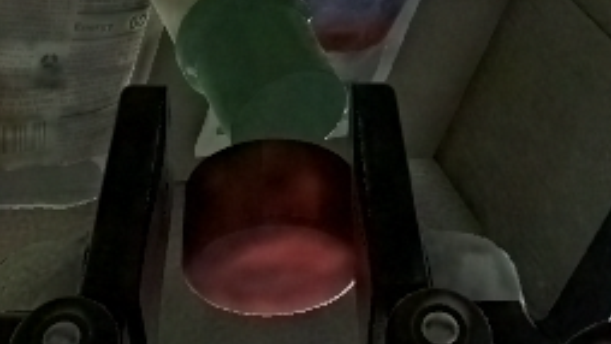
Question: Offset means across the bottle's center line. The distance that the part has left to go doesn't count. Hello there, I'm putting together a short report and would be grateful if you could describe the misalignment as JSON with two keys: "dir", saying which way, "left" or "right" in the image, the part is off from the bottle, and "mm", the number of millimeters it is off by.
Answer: {"dir": "left", "mm": 7.6}
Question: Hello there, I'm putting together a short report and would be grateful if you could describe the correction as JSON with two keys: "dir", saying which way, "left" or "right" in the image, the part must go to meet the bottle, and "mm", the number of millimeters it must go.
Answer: {"dir": "right", "mm": 7.6}
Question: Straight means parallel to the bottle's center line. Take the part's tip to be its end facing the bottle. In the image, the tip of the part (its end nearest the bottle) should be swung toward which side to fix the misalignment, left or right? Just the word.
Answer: left
